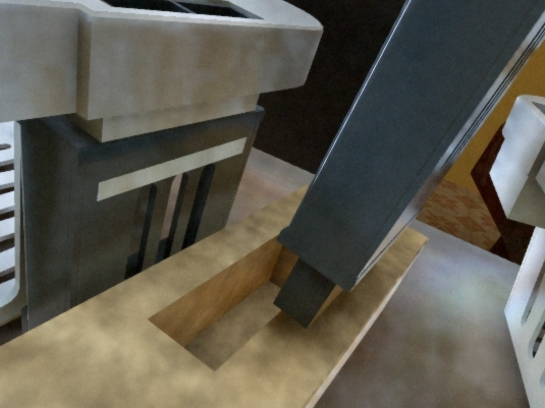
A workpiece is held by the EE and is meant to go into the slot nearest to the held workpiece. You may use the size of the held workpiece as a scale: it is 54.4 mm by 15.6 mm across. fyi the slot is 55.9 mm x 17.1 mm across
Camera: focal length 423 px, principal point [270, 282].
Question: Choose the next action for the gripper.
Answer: Swing the workpiece's rear end 6° to the left and 3° toward the viewer, pivoting on its lower end. Move the workpiece 14.2 mm to the left and 7.8 mm toward the viewer. Then push it straight in.
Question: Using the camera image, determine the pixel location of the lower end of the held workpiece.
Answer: [324, 282]
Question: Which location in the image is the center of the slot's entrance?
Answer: [260, 282]
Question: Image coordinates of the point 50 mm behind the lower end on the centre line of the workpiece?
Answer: [454, 82]
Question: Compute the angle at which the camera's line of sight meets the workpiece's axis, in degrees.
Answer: 58°
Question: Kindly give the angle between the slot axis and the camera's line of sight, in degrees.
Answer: 51°
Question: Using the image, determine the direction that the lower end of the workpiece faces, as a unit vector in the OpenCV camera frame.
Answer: [-0.39, 0.72, 0.58]
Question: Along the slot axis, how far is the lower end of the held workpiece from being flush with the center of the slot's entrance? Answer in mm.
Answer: 2.0 mm
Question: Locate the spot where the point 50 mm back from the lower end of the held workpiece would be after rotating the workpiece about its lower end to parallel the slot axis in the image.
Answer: [430, 72]
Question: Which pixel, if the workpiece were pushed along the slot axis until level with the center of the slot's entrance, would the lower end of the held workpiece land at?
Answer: [321, 288]
